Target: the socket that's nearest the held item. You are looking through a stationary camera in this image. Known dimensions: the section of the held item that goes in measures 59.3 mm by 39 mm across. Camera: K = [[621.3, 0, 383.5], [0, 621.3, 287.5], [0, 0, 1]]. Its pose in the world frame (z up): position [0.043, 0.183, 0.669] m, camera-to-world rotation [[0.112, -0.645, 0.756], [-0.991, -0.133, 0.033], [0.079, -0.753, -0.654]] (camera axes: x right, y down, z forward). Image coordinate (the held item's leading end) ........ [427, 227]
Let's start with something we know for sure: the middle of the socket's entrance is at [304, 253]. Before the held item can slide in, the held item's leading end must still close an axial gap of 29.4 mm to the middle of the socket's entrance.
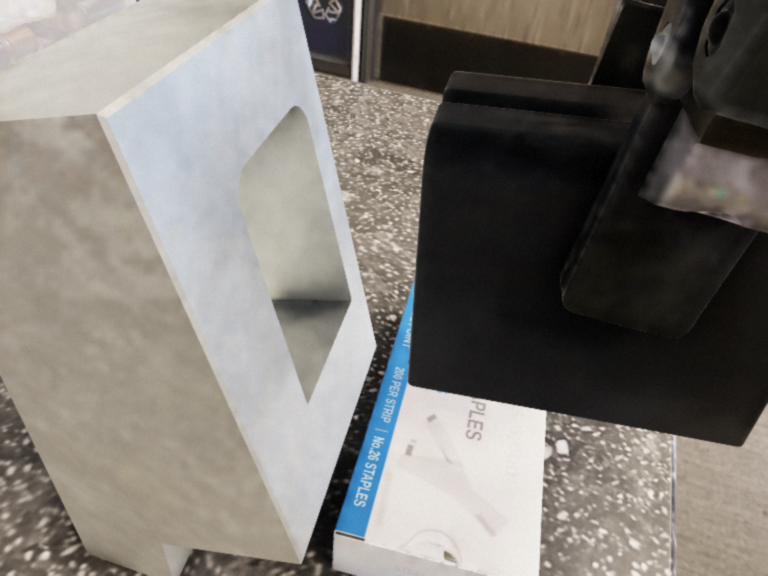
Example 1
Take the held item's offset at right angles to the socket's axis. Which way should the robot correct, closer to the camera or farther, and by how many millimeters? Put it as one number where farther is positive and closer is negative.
+1 mm

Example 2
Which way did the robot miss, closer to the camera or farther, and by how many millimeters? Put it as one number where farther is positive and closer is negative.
-1 mm

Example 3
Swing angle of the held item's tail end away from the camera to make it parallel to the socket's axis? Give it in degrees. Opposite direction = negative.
-6.1

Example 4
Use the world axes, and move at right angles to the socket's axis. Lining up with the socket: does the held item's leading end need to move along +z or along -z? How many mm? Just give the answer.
5 mm -z

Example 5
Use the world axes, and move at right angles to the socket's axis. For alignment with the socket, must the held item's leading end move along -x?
Yes

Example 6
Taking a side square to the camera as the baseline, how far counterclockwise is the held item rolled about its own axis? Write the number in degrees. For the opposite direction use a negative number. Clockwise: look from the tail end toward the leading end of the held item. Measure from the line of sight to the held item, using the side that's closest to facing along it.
32.1

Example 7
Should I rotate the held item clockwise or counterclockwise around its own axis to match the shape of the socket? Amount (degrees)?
1.6 degrees counterclockwise

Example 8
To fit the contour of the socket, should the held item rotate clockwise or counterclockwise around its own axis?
Counterclockwise

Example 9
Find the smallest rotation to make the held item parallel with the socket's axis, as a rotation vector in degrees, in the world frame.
[-10, 1, 0]

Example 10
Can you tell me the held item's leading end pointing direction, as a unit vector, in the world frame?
[0.11, 0.99, -0.07]

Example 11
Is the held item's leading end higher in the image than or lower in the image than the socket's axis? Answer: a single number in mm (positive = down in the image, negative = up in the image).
-6

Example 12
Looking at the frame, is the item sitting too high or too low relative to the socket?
Too high

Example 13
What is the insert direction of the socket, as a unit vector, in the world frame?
[0.11, 0.96, -0.25]

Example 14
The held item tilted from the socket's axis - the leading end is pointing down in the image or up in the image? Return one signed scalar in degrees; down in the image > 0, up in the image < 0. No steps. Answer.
-8.6
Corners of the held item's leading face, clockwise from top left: [452, 61], [432, 283], [404, 385], [420, 135]
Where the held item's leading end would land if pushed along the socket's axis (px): [302, 229]
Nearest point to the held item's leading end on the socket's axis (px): [428, 253]
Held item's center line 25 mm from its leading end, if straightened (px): [546, 225]
